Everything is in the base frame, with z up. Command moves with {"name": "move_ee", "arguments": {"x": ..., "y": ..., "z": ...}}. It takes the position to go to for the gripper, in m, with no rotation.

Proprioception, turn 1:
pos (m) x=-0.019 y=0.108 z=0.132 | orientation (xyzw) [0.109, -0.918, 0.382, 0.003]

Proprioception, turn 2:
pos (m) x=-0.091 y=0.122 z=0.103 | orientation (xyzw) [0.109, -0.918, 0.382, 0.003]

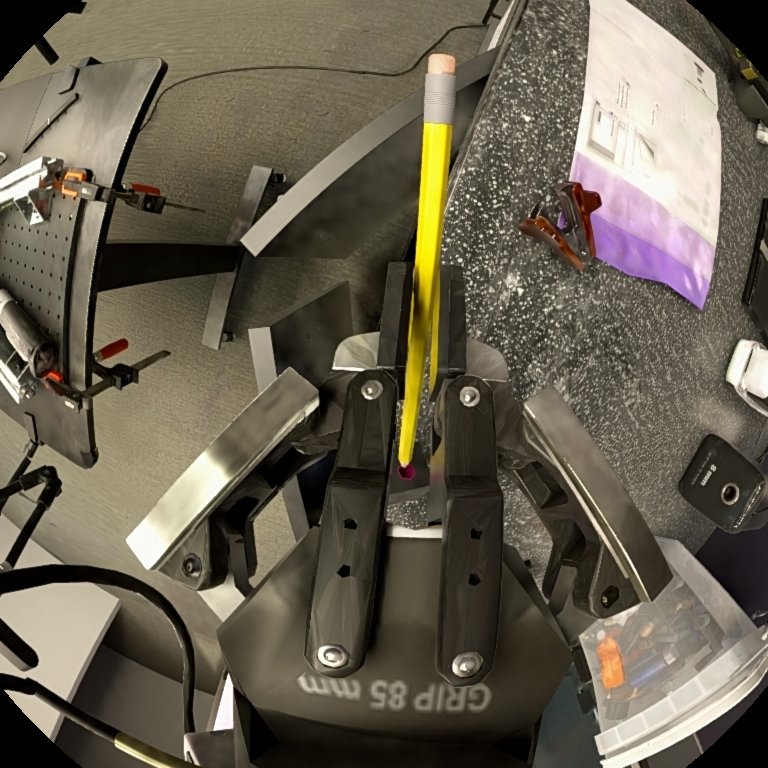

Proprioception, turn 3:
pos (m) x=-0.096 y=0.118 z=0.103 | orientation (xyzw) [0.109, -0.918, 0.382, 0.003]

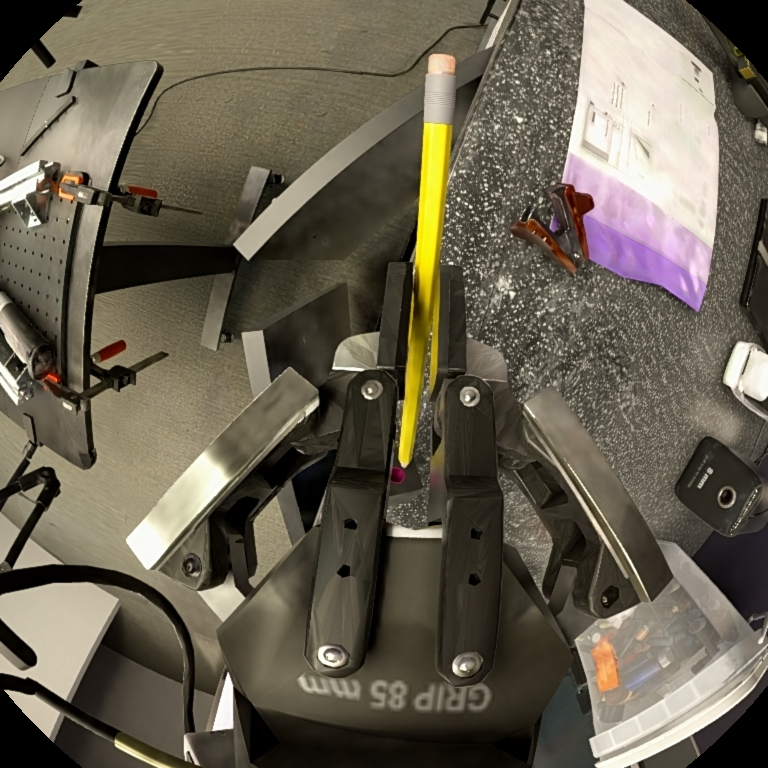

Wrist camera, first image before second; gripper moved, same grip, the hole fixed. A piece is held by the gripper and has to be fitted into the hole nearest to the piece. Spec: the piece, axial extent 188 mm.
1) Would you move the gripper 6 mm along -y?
{"name": "move_ee", "arguments": {"x": -0.096, "y": 0.112, "z": 0.103}}
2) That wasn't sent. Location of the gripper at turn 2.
x=-0.091 y=0.122 z=0.103
